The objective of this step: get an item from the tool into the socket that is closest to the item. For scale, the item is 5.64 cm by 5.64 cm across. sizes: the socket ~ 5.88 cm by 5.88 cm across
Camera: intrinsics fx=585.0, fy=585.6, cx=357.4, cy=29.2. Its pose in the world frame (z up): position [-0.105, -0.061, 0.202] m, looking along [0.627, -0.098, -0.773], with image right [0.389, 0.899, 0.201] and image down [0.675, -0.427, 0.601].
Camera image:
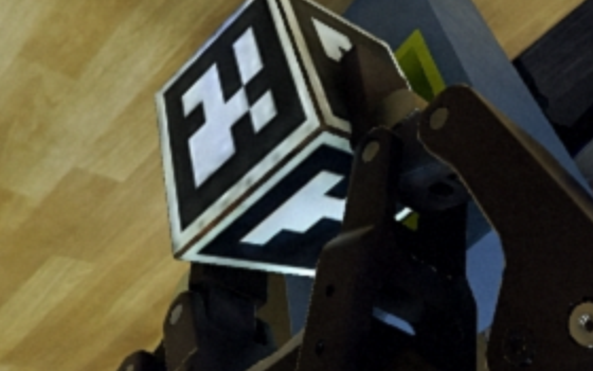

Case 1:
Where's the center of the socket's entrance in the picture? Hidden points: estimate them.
(382, 151)
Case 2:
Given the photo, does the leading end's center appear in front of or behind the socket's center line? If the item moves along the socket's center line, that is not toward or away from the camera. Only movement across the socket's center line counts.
in front
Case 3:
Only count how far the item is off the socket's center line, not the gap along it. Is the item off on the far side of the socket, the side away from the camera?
No
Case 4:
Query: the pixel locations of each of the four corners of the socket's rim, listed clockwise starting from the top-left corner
(412, 45), (466, 165), (349, 270), (322, 141)
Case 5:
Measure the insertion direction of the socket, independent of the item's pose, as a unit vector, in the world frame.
[0.88, 0.47, 0.00]
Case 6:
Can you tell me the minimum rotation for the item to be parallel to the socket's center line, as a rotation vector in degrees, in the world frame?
[5, -8, 7]
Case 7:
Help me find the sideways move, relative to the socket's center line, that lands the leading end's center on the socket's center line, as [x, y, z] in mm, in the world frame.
[1.2, -2.2, -9.6]
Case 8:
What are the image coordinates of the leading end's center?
(358, 155)
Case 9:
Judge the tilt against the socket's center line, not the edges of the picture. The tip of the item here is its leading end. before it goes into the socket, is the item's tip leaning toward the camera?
no
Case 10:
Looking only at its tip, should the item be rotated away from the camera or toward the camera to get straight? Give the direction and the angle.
Toward the camera, 12°
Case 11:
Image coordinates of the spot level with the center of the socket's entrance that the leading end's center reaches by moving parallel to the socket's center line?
(393, 168)
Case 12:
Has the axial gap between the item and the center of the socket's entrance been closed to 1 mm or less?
no
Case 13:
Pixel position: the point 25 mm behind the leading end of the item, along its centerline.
(305, 136)
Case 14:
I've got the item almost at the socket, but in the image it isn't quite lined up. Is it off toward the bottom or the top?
bottom
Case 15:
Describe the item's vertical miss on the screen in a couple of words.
Too far down
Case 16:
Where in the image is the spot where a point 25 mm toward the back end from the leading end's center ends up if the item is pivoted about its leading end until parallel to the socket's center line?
(296, 132)
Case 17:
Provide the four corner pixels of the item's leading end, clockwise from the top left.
(282, 138), (388, 43), (458, 177), (324, 279)
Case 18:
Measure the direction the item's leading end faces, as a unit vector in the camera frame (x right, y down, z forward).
[0.64, 0.37, 0.67]
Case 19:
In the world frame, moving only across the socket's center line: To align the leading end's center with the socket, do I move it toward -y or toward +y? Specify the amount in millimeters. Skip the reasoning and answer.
2.2 mm -y
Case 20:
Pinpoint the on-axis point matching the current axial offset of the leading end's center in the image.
(348, 138)
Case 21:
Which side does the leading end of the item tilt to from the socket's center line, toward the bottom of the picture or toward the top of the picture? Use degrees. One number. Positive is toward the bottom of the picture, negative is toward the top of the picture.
-1
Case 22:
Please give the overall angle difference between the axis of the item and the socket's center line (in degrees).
12
